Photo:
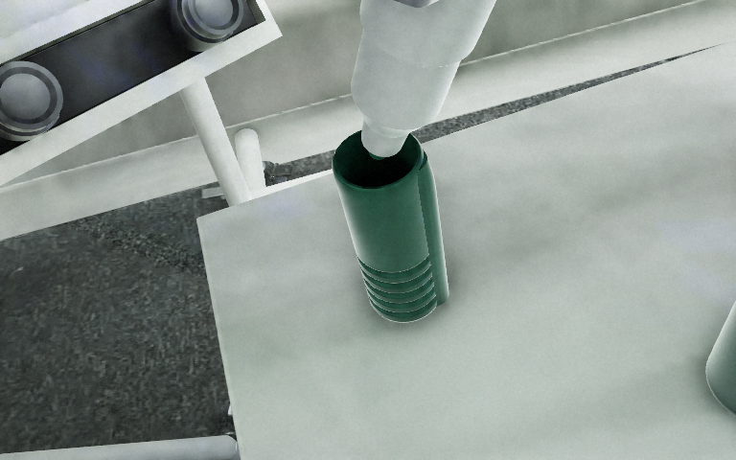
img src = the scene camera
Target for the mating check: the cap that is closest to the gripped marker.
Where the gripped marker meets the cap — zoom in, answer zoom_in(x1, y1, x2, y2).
zoom_in(270, 0, 490, 220)
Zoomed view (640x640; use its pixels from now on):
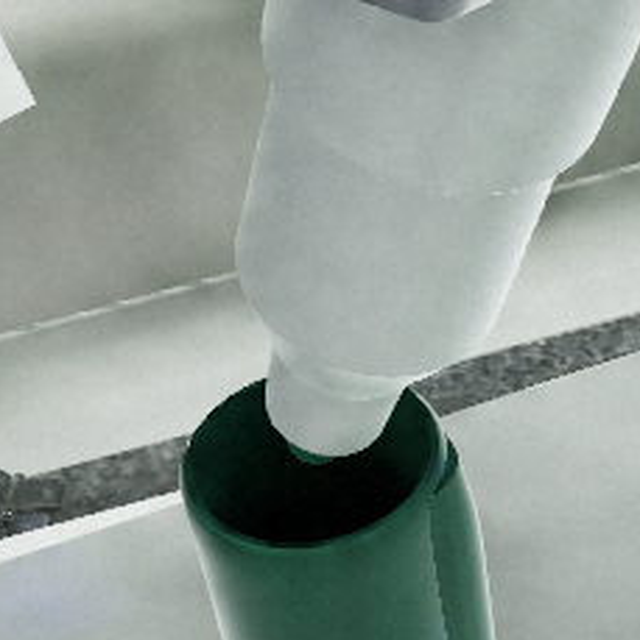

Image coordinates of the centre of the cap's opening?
(310, 455)

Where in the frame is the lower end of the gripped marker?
(311, 450)

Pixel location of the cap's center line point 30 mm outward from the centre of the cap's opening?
(229, 9)

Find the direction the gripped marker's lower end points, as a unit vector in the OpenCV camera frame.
[-0.18, 0.50, 0.85]

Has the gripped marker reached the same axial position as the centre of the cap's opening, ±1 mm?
Yes

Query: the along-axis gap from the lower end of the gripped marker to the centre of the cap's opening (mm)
0.6

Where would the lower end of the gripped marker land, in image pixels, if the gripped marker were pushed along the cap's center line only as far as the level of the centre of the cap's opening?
(312, 457)

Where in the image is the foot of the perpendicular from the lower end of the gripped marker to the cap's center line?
(309, 448)

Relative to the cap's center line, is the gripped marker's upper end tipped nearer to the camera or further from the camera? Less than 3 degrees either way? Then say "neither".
Nearer

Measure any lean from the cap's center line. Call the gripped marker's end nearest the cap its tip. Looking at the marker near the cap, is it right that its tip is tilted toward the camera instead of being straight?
No

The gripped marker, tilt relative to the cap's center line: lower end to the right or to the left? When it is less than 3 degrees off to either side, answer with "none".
Left

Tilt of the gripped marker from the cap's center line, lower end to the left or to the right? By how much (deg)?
17 degrees left

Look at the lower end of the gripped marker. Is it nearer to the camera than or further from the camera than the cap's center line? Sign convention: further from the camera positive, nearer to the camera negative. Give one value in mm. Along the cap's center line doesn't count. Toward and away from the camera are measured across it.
-0.2
